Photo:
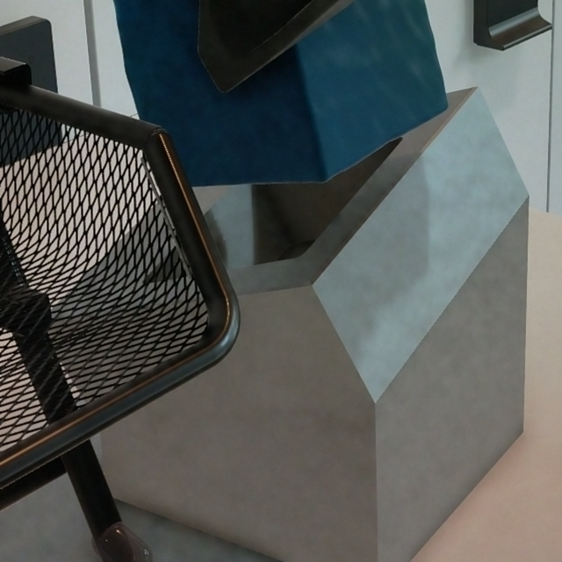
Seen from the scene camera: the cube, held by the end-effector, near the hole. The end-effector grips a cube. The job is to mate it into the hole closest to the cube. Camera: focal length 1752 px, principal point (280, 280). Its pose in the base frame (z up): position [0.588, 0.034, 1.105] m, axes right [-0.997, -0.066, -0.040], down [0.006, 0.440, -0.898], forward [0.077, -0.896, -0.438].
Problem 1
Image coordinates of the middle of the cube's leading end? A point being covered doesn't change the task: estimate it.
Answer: (302, 148)
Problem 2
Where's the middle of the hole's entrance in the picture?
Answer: (272, 209)
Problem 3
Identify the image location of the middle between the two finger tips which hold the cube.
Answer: (281, 40)
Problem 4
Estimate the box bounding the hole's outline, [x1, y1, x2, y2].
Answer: [136, 134, 407, 285]
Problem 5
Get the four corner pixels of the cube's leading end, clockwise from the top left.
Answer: (151, 188), (285, 114), (453, 107), (323, 187)
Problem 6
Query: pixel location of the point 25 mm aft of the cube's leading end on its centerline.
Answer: (281, 58)
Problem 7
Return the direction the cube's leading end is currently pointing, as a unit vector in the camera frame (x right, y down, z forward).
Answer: [0.23, 0.92, 0.32]
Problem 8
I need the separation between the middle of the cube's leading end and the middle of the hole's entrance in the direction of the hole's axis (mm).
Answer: 17.5 mm
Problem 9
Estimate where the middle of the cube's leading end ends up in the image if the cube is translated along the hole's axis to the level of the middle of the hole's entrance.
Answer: (331, 202)
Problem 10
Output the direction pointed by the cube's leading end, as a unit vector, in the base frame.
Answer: [-0.20, 0.10, -0.97]
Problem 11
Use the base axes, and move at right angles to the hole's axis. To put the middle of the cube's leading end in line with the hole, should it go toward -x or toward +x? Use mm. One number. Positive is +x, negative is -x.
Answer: 17.2
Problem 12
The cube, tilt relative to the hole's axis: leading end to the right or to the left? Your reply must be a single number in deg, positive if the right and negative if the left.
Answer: -14
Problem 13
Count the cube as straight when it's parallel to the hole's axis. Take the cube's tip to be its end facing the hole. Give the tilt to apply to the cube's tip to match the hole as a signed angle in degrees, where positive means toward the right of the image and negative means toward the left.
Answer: +14°
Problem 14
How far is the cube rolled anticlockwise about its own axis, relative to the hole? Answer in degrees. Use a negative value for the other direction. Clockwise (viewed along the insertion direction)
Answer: -3
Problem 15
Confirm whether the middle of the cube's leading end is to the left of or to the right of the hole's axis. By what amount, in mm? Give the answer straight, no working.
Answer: Right, 15.3 mm
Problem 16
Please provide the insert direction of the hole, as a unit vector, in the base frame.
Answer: [-0.41, -0.01, -0.91]
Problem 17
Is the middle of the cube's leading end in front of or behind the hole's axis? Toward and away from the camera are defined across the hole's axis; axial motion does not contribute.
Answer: In front
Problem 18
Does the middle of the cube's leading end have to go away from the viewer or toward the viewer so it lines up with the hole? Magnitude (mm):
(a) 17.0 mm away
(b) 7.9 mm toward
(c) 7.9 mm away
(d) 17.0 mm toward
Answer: a
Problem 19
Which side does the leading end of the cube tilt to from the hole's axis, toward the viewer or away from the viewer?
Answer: Toward
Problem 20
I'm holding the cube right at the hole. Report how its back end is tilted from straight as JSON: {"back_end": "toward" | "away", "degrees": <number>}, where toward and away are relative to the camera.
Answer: {"back_end": "away", "degrees": 3}
